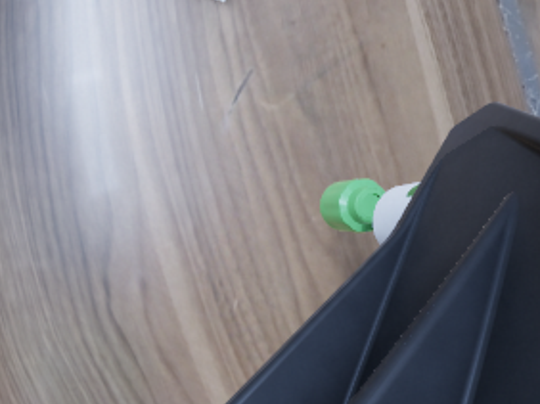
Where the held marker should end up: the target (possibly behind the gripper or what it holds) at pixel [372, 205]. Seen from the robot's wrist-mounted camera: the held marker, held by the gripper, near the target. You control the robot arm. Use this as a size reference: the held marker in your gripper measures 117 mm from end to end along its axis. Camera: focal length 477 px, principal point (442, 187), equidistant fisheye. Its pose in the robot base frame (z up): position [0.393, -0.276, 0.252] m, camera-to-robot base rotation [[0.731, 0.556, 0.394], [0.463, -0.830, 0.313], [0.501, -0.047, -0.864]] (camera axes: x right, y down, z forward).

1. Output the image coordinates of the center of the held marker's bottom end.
(405, 222)

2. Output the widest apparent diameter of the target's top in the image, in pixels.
36 px

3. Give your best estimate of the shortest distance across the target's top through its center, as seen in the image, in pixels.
33 px

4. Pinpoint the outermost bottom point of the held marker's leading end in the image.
(406, 258)

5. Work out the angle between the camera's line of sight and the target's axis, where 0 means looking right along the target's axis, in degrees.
22°

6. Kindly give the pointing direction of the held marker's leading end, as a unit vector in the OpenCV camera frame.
[-0.51, 0.07, 0.85]

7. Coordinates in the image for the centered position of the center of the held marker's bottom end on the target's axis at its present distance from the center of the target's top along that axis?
(420, 203)

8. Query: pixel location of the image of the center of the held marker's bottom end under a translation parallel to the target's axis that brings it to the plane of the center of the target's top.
(360, 220)

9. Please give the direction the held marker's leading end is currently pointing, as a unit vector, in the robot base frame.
[0.00, -0.03, -1.00]

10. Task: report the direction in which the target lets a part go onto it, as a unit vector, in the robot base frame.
[0.00, 0.00, -1.00]

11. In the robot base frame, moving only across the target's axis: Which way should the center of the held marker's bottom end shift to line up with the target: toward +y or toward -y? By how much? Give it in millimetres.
+y, 6 mm

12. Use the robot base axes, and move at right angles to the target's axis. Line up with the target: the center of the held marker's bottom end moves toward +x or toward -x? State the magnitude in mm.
+x, 1 mm

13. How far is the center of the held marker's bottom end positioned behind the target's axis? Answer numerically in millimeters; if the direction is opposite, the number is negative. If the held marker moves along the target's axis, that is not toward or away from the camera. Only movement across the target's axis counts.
-4

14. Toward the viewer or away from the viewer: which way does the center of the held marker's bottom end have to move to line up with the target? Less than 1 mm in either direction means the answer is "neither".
away
